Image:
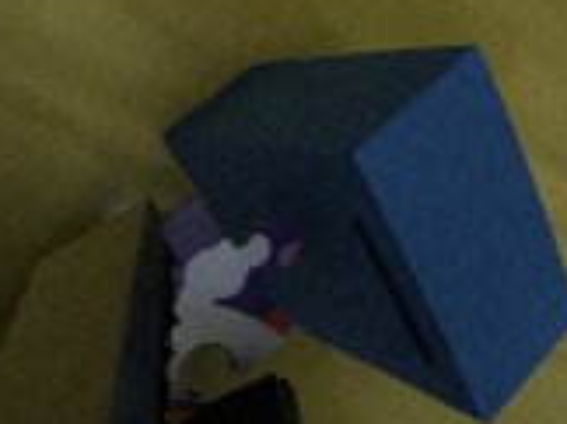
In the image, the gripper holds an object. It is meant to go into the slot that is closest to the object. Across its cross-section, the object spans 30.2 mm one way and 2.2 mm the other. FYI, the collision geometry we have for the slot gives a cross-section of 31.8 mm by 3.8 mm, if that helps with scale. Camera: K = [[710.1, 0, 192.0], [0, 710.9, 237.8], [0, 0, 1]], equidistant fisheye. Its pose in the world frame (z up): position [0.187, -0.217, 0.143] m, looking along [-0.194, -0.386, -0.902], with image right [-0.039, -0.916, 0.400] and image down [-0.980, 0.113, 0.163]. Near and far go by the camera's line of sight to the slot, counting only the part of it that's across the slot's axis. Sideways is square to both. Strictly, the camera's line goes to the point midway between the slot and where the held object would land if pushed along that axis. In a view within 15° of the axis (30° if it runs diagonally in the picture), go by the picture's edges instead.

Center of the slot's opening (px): (395,294)
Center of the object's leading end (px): (293,223)
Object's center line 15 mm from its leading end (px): (224,284)
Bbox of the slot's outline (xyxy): [345, 213, 438, 367]
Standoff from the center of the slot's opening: 3 mm
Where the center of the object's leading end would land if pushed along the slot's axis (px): (307,211)
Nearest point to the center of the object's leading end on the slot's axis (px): (381,308)
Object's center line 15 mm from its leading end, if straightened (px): (224,282)
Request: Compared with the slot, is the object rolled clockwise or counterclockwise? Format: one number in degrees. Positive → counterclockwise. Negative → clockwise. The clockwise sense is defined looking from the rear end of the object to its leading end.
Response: -2
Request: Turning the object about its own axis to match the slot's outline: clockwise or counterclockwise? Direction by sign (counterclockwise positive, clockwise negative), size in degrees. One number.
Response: +2
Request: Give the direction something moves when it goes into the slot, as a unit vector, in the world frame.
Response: [0.53, -0.85, 0.00]
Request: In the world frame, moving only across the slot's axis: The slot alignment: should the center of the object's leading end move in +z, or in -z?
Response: +z
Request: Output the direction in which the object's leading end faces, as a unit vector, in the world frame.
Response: [0.57, -0.82, 0.07]
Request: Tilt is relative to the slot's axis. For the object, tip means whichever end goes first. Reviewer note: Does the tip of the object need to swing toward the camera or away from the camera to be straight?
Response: The tip needs to swing 5° away from the camera.
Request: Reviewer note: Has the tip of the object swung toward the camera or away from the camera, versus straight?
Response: The tip has swung 5° toward the camera.
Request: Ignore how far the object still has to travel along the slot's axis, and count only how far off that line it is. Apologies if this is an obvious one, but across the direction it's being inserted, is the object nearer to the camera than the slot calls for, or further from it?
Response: further
